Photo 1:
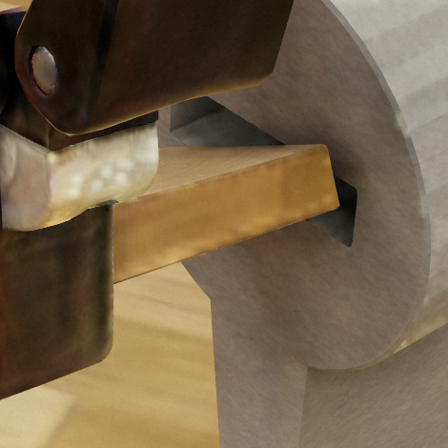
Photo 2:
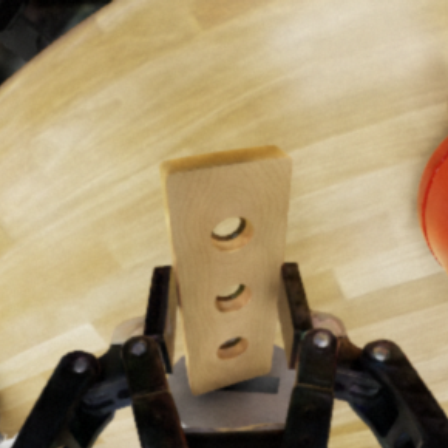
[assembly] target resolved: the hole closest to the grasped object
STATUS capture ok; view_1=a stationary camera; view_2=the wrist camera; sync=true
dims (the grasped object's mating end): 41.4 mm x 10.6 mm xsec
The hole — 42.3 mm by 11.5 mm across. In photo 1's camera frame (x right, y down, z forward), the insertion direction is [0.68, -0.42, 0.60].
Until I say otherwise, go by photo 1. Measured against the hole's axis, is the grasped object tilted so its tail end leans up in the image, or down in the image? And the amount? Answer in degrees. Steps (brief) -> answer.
Leading end at [252, 174]
20 mm back along its center line: [148, 206]
If it were straight, that would be at [150, 223]
The difference has a component of 16.2 px up in the image
At about 6.94 px/mm, that's 16.2 / 6.94 = 2.3 mm
Its tail end leans asin(2.3 / 20) = 7° that way, so its leading end points down in the image
So: up, 7°

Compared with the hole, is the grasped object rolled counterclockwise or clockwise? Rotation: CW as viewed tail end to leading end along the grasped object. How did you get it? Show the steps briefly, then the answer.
Across its leading end, its midline runs from [246, 142] to [258, 205]
Matched to the hole, that would run from [256, 145] to [248, 202]
So it's rolled about 27° counterclockwise
So: counterclockwise

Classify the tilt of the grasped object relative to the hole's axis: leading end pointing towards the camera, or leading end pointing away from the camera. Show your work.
If it were straight, the grasped object would be seen about 56° from end-on
It's seen about 52° from end-on
Its tail end leans 56 - 52 = 4° towards the camera, so its leading end points away from the camera
So: away

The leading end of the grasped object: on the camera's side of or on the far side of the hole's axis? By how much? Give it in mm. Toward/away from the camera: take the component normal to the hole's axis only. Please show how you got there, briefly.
Photo 1: leading end at [252, 174], hole at [259, 160]
Photo 2: leading end at [230, 378], hole at [237, 383]
Let g be the gap along the axis, d the offset away from photo 1's camera, and s the offset downward in photo 1
s ≈ 1.4 mm
In photo 1 it looks 1.9 mm out along the axis: 0.82 g + 0.57 d = 1.9
In photo 2 it looks -3.1 mm across the axis (right is positive): 0.81 d - 0.59 s = -3.1
Solving: g = 4.3 mm, d = -2.8 mm
So: camera's side, 2.8 mm

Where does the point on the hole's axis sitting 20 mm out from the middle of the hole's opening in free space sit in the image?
[159, 208]

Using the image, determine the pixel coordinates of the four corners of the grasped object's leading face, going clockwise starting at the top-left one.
[167, 145], [334, 141], [347, 207], [179, 206]

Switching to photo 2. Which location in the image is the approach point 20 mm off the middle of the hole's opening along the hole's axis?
[236, 353]

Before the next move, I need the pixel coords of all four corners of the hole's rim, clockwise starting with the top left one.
[197, 372], [279, 377], [279, 394], [193, 388]

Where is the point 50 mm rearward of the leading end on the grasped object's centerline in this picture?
[229, 305]

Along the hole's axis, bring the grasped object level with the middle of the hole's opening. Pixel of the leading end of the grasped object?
[231, 383]

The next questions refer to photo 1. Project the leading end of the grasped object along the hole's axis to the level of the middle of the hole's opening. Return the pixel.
[273, 164]

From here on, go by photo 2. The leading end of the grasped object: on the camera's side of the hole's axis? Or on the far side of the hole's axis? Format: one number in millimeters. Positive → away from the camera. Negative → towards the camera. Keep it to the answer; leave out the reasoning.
-0.5
